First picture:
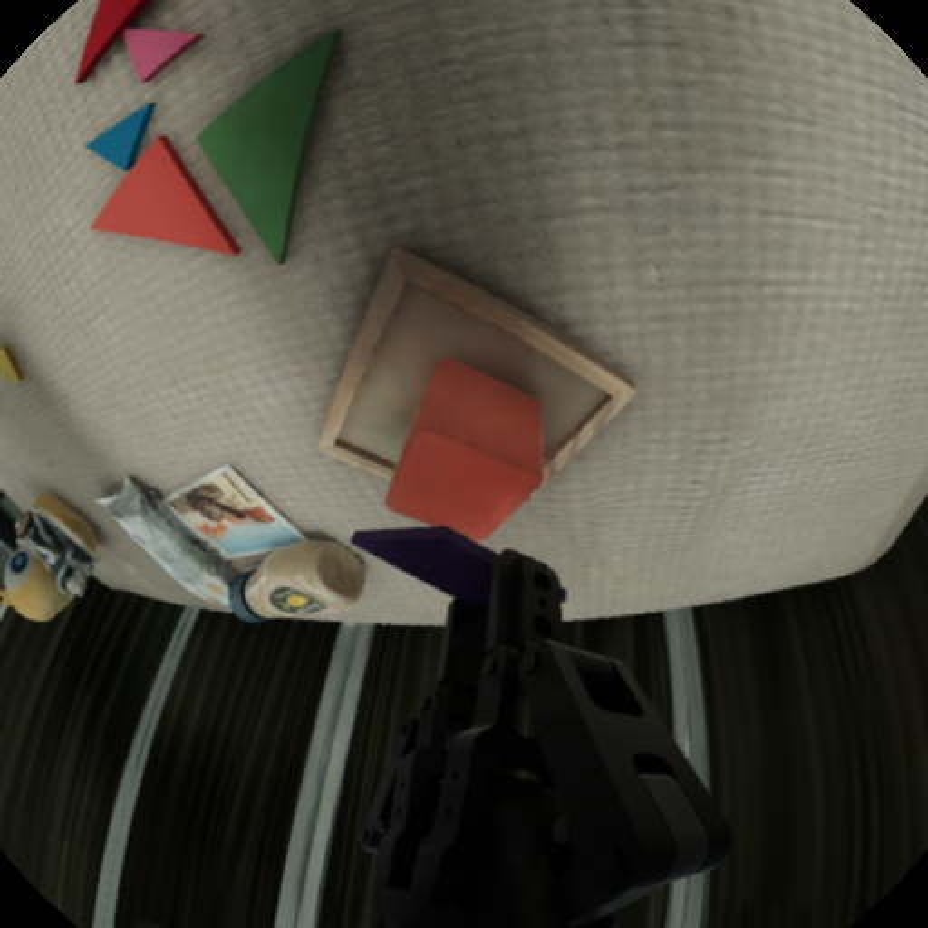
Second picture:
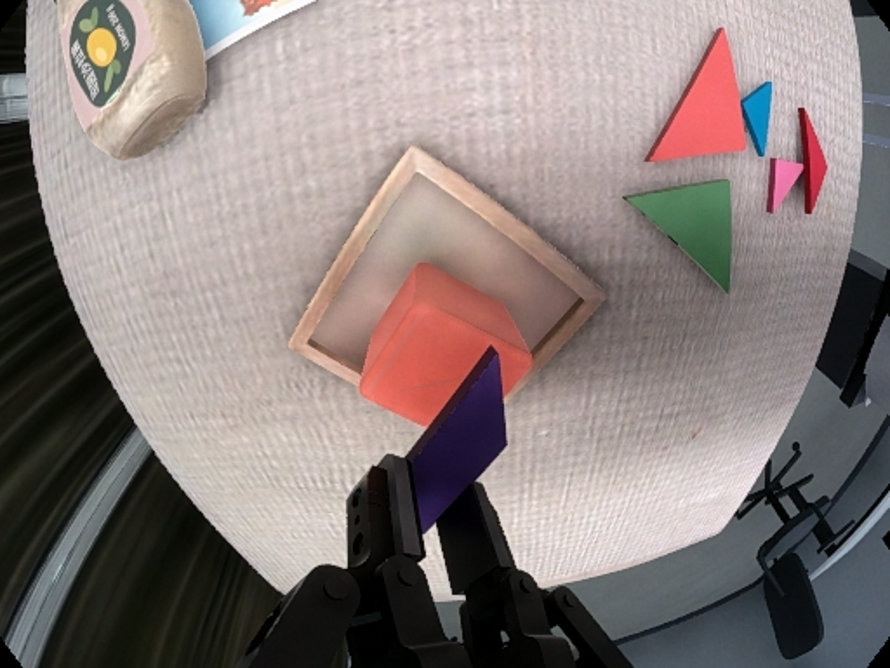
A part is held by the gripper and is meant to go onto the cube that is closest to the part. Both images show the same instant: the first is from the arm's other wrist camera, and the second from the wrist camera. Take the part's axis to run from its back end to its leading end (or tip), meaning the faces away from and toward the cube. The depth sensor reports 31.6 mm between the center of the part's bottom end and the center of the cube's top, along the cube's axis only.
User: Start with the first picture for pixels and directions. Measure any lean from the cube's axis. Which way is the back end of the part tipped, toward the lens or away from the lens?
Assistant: Toward the lens
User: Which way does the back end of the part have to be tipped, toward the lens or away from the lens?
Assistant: Away from the lens
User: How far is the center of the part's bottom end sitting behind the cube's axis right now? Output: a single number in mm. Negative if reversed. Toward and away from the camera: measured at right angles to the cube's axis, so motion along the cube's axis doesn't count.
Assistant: -2.0
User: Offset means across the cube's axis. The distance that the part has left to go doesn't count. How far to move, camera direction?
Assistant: 2.0 mm away from the camera.
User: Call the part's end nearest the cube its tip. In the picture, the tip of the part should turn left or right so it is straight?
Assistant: left
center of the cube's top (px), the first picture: (455, 496)
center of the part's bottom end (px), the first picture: (460, 562)
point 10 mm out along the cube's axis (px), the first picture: (452, 515)
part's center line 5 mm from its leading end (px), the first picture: (457, 573)
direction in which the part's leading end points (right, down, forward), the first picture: [0.20, -0.56, 0.80]
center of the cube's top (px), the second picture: (444, 381)
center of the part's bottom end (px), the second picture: (450, 450)
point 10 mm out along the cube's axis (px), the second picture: (445, 397)
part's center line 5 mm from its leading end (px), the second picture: (454, 460)
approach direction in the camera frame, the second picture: [-0.04, -0.48, 0.88]
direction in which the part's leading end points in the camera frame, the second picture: [-0.23, -0.41, 0.88]
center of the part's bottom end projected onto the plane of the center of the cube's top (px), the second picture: (446, 392)
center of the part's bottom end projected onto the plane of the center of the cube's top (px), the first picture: (469, 494)
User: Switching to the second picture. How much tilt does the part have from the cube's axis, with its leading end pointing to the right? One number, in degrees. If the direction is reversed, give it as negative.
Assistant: -12
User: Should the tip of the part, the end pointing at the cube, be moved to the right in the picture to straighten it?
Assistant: Yes
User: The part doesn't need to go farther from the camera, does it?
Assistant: No, it doesn't.
